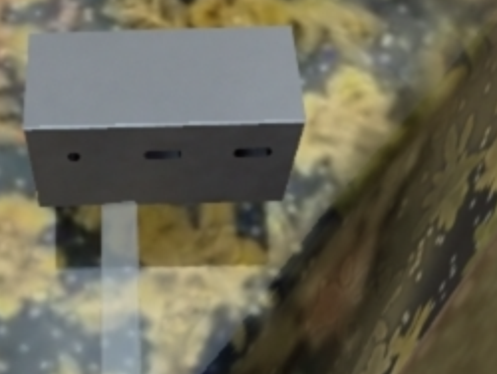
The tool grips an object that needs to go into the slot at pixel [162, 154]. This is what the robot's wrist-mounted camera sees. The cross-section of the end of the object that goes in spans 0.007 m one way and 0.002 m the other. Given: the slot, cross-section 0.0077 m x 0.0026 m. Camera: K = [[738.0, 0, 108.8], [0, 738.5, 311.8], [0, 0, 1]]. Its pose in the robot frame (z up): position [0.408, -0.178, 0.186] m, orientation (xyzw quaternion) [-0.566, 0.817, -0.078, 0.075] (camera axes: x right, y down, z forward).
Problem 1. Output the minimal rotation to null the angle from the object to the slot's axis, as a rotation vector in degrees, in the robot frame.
[0, 0, 0]
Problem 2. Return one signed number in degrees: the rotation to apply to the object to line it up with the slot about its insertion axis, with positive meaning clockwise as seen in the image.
9
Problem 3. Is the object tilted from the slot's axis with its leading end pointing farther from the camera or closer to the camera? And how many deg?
0°
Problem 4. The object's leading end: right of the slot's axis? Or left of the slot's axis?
Left
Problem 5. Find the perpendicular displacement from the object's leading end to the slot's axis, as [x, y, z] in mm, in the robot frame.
[-3.0, -8.4, -0.1]
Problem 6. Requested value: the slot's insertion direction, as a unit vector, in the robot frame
[0.91, -0.32, -0.26]
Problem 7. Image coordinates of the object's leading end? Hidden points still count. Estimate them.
(119, 204)
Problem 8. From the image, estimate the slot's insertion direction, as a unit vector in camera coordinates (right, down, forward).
[0.00, -0.89, 0.46]
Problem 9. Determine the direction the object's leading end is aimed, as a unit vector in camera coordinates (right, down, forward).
[-0.01, -0.89, 0.45]
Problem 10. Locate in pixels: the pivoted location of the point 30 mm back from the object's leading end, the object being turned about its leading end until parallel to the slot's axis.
(120, 344)
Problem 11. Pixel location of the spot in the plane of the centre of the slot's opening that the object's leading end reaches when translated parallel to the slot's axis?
(118, 155)
